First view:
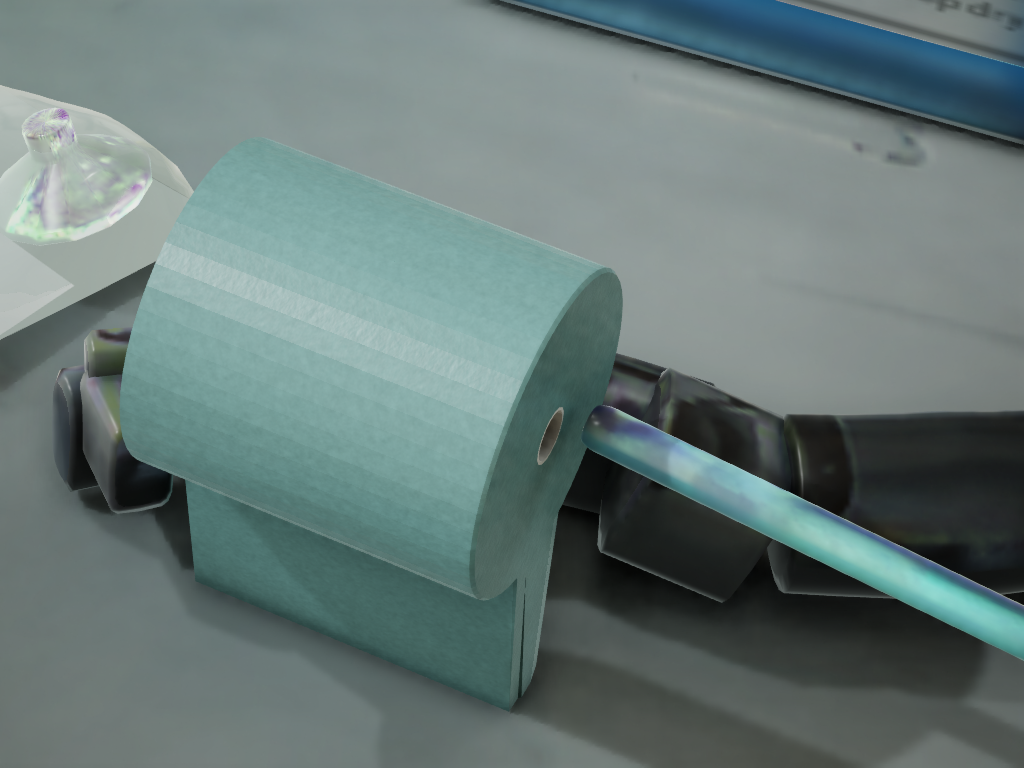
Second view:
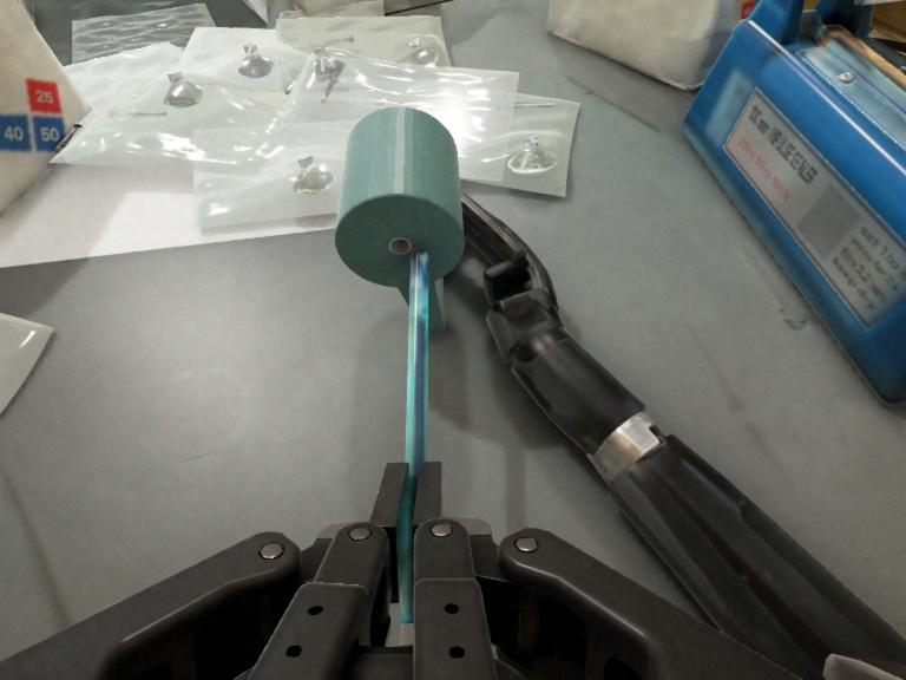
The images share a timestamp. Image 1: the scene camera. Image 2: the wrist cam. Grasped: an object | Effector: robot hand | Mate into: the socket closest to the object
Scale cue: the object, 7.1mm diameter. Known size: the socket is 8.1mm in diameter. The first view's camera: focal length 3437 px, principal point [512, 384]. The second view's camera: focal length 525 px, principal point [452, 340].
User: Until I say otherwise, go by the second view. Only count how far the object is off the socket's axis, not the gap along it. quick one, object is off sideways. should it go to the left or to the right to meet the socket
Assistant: to the left
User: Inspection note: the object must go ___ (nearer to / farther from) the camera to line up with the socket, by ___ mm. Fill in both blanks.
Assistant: Nearer to, 1 mm
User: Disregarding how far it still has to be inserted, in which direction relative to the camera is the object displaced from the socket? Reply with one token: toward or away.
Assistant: away
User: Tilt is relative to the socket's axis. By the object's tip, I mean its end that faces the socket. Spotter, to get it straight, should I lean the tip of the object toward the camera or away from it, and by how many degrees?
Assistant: Away from the camera, 5°
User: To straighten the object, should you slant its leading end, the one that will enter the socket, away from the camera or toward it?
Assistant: away
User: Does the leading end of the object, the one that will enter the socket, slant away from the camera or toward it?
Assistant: toward
